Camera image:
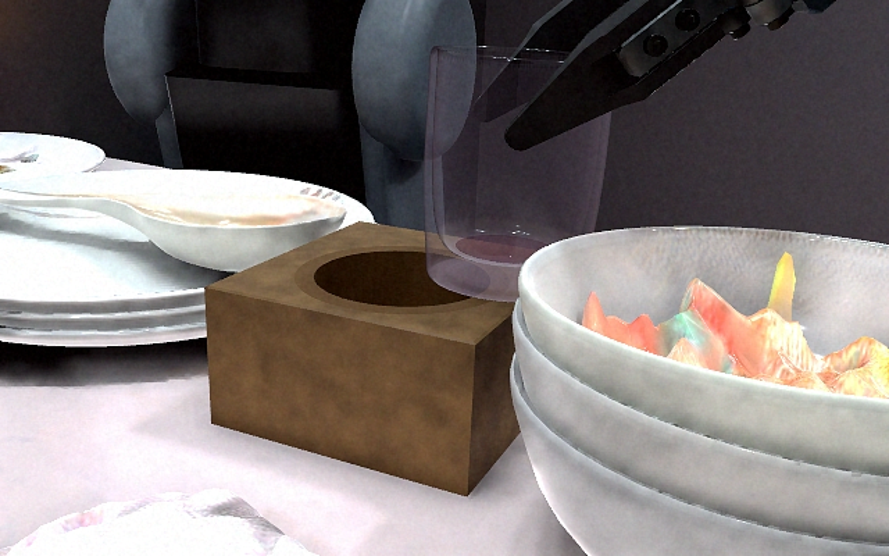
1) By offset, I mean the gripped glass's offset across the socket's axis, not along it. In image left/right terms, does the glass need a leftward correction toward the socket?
Yes
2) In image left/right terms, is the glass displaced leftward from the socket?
No
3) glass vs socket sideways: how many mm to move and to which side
31.9 mm, left
